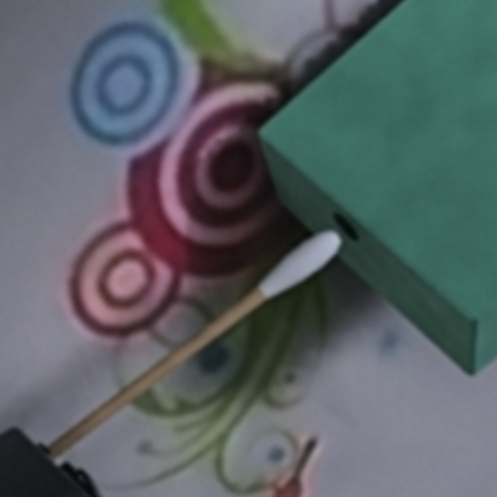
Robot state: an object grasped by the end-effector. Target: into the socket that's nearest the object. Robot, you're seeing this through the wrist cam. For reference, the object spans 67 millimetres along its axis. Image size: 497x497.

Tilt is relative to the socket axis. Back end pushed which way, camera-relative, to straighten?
Toward the camera.

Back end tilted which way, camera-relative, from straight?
Away from the camera.

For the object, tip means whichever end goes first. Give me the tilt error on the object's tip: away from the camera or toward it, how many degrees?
Toward the camera, 4.2°

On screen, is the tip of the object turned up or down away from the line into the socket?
down

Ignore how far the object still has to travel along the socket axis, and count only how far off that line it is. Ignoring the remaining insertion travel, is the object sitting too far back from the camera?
No.

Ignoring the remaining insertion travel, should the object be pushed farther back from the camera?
Yes.
